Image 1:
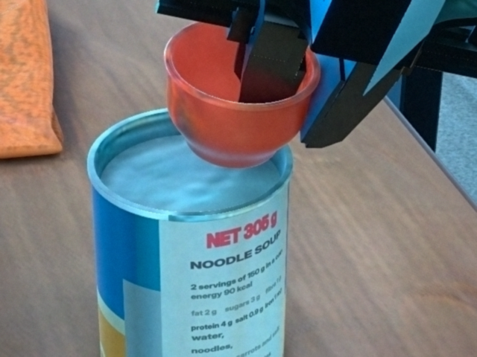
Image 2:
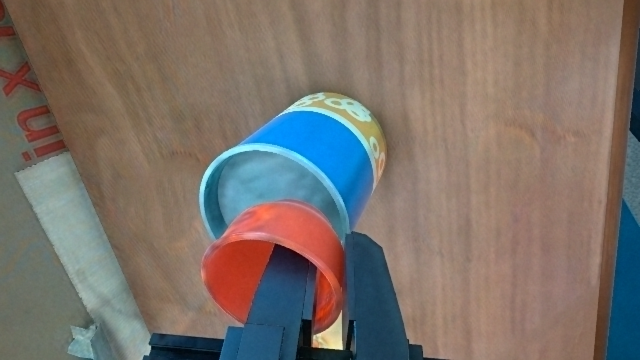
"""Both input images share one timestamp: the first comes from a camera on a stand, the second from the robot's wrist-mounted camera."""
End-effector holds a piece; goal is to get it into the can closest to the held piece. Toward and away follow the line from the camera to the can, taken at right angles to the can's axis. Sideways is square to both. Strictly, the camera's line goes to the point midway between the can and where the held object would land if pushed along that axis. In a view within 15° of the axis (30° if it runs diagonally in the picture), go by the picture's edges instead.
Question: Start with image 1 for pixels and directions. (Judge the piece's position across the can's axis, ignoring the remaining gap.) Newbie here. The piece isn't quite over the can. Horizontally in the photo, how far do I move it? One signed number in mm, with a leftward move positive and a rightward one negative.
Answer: +13 mm

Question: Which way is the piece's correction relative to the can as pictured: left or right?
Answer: Left

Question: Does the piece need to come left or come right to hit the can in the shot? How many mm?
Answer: Left, 13 mm

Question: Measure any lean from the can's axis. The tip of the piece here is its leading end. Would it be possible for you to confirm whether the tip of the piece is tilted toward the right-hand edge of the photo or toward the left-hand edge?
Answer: It is tilted toward the left-hand edge.

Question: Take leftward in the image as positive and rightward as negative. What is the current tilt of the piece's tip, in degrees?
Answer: 6°

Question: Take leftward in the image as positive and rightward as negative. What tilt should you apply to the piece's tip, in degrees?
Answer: -6°

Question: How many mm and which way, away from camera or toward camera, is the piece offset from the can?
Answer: 3 mm away from the camera.

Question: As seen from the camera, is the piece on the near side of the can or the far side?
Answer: far

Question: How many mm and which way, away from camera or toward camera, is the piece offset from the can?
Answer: 3 mm away from the camera.

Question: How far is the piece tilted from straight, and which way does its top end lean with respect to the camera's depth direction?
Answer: 7 degrees, top end toward the camera

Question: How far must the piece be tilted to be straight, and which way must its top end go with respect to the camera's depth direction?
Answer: 7 degrees, top end away from the camera
